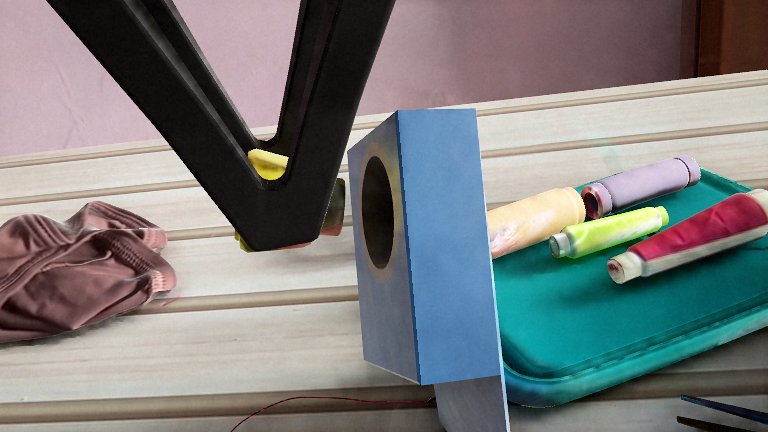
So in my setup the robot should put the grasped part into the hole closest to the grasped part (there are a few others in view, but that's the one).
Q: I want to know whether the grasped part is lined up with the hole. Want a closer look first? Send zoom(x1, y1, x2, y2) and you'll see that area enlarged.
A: zoom(210, 80, 460, 330)
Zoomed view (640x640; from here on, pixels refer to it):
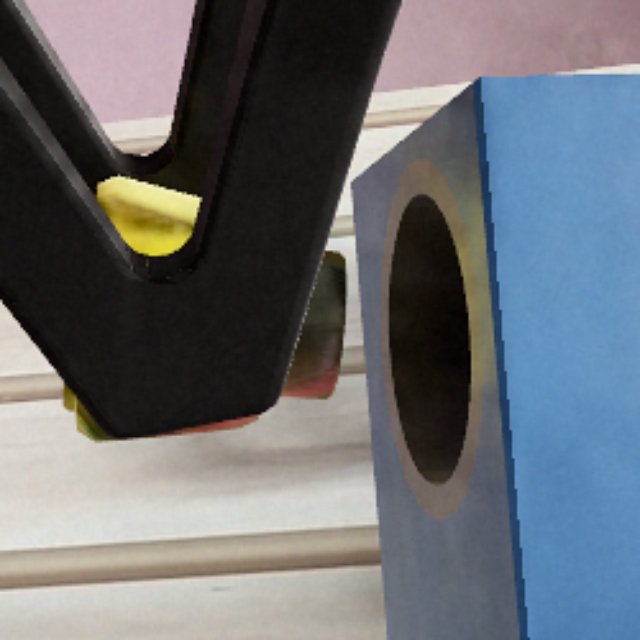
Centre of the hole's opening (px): (426, 341)
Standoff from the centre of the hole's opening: 8.5 mm
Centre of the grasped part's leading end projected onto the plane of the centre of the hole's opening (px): (429, 321)

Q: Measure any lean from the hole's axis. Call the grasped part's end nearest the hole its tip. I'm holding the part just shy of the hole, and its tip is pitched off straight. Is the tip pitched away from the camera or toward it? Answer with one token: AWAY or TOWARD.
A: TOWARD

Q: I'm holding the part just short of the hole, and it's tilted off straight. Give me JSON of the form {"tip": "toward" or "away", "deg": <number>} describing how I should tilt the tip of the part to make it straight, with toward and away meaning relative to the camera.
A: {"tip": "away", "deg": 6}

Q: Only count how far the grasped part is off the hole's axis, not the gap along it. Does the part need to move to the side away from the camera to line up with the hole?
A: Yes

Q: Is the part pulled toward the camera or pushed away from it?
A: pulled

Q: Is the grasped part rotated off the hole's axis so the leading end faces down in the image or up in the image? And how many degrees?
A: Down, 7°

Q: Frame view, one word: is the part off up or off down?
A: up
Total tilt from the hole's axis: 10°
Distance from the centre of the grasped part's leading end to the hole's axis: 2.2 mm
